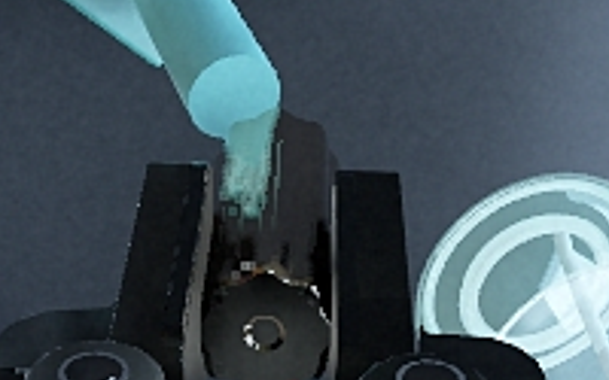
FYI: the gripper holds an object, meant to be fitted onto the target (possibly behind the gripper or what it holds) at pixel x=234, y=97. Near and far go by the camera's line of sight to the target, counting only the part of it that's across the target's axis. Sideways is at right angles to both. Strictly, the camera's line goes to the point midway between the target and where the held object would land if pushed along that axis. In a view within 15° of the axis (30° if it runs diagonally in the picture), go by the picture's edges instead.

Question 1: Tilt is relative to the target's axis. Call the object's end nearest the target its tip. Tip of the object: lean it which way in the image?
Left
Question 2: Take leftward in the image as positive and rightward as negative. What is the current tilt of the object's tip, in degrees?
-12°
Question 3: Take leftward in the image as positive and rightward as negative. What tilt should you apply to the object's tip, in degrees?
12°
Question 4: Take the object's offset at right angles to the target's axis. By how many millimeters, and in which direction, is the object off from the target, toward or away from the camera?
6.4 mm away from the camera
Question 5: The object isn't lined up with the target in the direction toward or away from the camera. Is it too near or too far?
Too far
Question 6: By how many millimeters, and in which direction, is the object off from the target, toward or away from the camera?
6.4 mm away from the camera
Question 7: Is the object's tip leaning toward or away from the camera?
It's leaning away from the camera.
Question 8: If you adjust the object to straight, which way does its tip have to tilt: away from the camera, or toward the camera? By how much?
Toward the camera, 18 degrees
